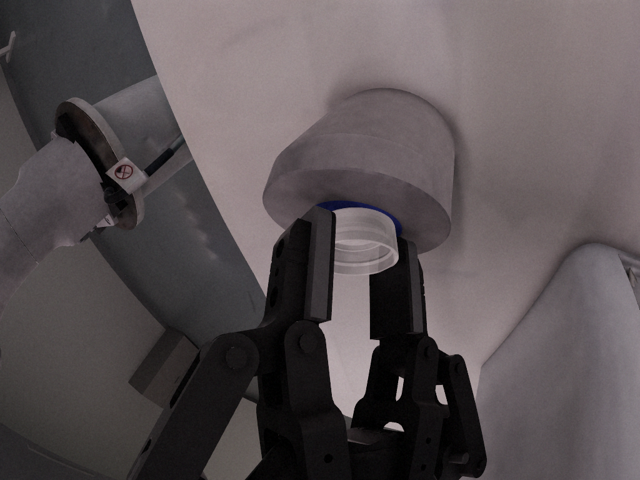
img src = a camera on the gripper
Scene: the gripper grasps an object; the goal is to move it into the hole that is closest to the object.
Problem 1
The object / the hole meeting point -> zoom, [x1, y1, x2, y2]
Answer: [250, 120, 430, 300]
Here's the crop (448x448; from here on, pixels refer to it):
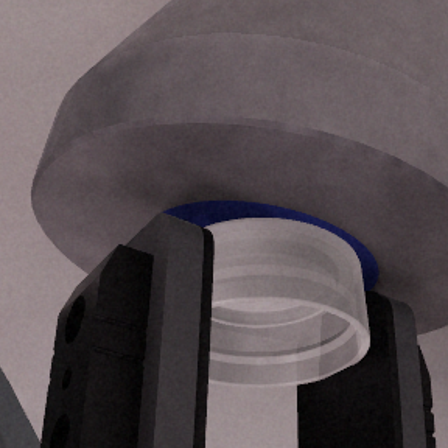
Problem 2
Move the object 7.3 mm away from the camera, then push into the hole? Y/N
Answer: No. Tilt the object's back end 10° left and 7° away from the camera, pivoting on its leading end. Then make that move, and guide it straight in.
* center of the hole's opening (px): (260, 261)
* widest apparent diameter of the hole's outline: 195 px
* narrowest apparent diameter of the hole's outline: 81 px
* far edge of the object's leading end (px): (252, 316)
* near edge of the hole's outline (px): (268, 216)
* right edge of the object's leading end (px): (358, 275)
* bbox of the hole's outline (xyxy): [165, 212, 356, 300]
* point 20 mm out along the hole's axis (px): (238, 375)
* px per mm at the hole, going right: 6.0
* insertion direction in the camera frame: [0.21, -0.91, 0.34]
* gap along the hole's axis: 5.1 mm
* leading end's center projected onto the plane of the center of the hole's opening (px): (264, 242)
